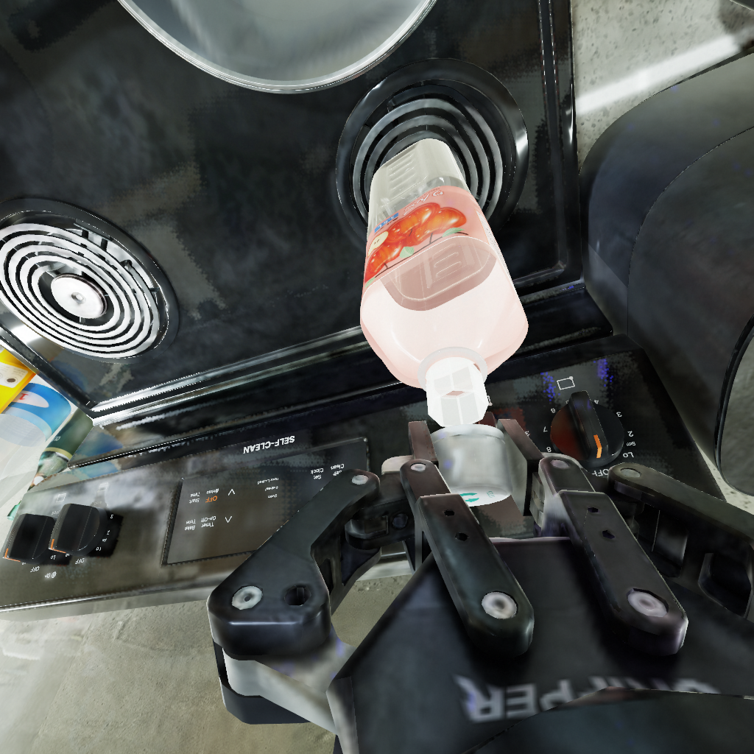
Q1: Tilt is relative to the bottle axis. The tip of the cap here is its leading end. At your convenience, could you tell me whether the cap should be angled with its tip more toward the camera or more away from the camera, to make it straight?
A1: Away

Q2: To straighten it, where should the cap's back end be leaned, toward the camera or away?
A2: It should be leaned toward the camera.
